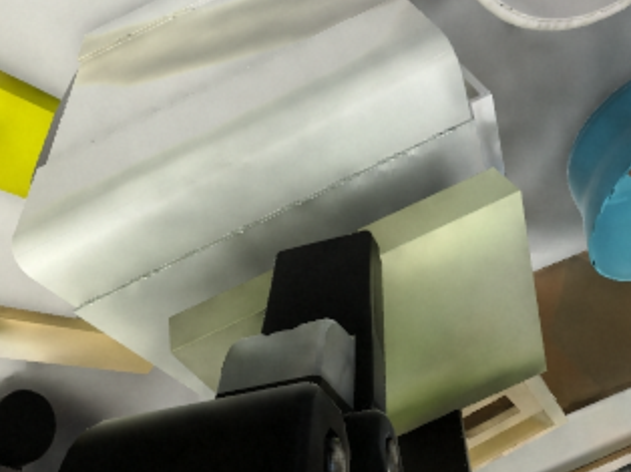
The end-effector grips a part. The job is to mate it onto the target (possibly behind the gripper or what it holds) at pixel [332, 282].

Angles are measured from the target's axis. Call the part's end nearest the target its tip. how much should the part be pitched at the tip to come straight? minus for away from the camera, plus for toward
+4.3°
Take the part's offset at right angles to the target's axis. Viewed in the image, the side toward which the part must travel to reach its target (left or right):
Left
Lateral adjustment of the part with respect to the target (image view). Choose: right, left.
Left
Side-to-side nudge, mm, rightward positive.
-8 mm
